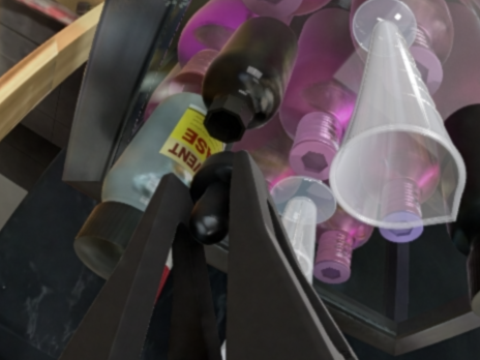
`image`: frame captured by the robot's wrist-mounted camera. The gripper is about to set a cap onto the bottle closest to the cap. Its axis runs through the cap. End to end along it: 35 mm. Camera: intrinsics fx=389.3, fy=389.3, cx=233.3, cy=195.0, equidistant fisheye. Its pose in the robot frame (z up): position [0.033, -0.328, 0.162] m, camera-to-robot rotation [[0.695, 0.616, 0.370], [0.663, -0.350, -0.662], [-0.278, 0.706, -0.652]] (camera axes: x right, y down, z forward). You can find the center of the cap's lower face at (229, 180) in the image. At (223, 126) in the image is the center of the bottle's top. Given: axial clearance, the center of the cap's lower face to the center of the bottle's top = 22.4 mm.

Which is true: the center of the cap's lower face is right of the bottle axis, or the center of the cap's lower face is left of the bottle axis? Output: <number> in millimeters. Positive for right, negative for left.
9.9

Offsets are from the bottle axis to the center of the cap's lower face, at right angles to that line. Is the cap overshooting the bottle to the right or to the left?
right
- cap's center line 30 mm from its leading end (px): (209, 224)

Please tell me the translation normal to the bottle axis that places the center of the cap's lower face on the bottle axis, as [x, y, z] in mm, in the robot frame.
[-9.8, -2.4, 0.0]
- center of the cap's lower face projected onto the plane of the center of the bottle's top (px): (246, 140)

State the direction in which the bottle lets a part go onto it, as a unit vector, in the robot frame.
[0.00, 0.00, -1.00]

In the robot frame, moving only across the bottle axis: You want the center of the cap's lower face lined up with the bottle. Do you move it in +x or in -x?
-x
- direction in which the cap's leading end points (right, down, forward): [0.17, -0.44, 0.88]

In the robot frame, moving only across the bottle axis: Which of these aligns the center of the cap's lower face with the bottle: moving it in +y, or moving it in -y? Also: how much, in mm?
-y, 2.4 mm

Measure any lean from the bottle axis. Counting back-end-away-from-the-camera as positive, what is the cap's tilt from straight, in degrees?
-21 degrees

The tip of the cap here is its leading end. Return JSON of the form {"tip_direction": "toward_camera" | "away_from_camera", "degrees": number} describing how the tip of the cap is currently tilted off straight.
{"tip_direction": "away_from_camera", "degrees": 21}

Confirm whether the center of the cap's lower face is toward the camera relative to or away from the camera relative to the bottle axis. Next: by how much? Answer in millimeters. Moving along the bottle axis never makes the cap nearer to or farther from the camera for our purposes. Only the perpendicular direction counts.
away, 1.9 mm
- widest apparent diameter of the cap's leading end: 64 px
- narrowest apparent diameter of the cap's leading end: 57 px
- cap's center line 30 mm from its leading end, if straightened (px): (200, 249)
